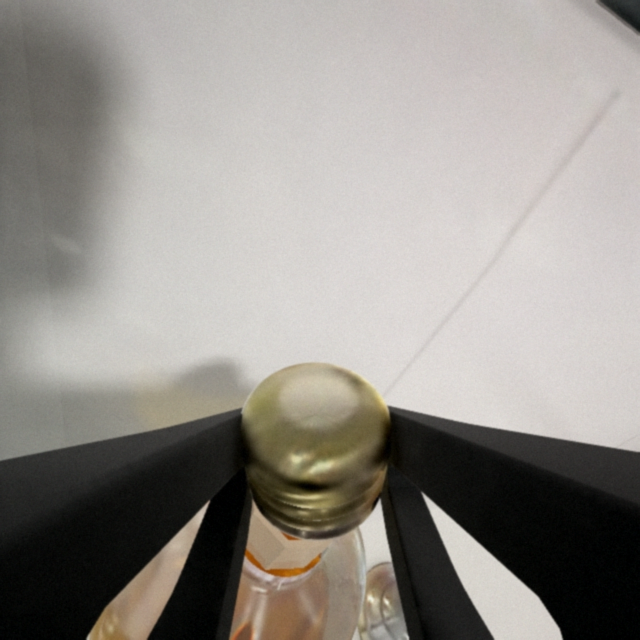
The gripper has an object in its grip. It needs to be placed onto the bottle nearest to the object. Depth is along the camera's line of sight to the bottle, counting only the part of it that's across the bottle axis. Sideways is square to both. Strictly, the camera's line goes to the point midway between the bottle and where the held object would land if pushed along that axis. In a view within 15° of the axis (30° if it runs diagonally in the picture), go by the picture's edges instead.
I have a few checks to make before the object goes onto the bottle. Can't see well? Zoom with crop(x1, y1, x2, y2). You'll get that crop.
crop(190, 330, 440, 580)
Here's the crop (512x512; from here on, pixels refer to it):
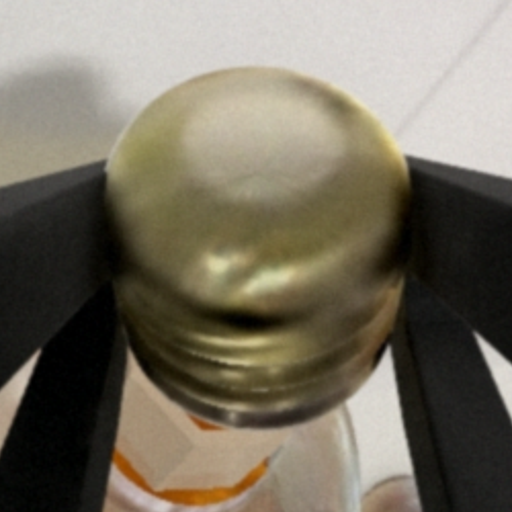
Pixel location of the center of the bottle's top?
(230, 332)
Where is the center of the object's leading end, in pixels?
(258, 280)
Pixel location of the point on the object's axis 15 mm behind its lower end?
(262, 198)
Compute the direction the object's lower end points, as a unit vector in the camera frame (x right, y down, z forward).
[-0.03, 0.76, 0.65]
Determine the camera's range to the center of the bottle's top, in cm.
9.0 cm
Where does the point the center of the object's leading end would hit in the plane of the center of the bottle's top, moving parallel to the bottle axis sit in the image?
(233, 312)
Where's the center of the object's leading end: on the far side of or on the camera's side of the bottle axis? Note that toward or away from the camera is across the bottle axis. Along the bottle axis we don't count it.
far side
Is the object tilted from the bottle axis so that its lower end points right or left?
right
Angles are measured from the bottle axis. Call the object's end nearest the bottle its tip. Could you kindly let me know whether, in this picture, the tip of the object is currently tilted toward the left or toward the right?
The tip is tilted toward the right.
